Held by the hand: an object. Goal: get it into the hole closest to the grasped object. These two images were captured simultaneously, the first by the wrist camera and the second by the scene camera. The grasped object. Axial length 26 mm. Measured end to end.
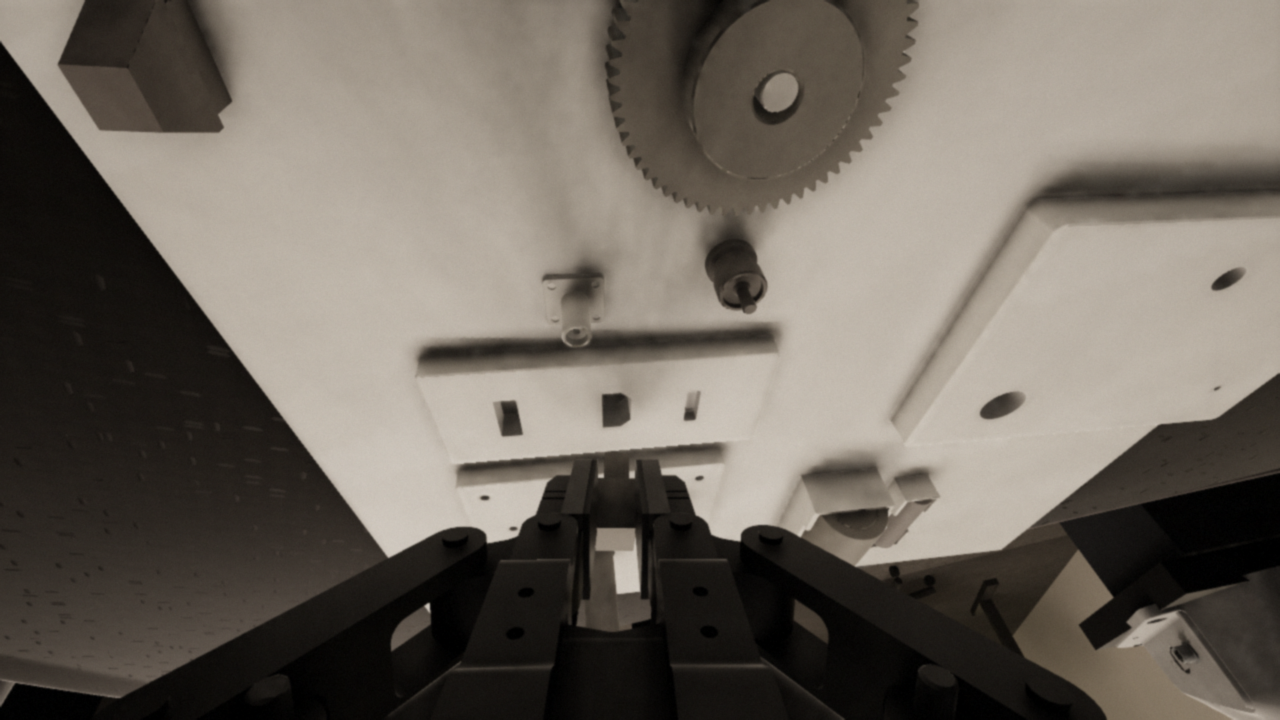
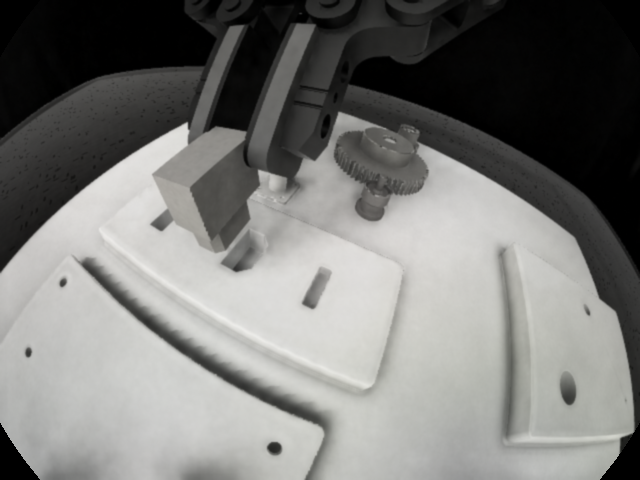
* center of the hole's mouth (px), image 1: [616, 410]
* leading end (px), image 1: [616, 463]
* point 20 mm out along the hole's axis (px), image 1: [622, 459]
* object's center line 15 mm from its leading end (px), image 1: [615, 506]
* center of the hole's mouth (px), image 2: [247, 250]
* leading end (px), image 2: [227, 229]
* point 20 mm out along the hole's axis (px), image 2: [246, 207]
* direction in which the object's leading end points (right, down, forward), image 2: [-0.05, 0.61, 0.79]
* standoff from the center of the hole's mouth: 16.7 mm
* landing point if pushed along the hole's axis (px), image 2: [231, 263]
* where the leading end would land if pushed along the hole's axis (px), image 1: [612, 424]
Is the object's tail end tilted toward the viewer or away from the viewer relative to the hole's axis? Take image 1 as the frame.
away
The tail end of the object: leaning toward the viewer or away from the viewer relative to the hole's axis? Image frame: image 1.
away
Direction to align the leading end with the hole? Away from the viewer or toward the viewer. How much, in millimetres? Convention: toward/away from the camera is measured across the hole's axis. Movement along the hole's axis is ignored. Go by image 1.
7.3 mm toward
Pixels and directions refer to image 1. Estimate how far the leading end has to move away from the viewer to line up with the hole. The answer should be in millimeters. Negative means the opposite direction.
-7.3
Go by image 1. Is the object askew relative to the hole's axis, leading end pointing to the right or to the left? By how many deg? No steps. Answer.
7° right
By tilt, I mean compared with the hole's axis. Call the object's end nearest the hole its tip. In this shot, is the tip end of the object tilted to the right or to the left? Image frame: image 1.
It's tilted to the right.
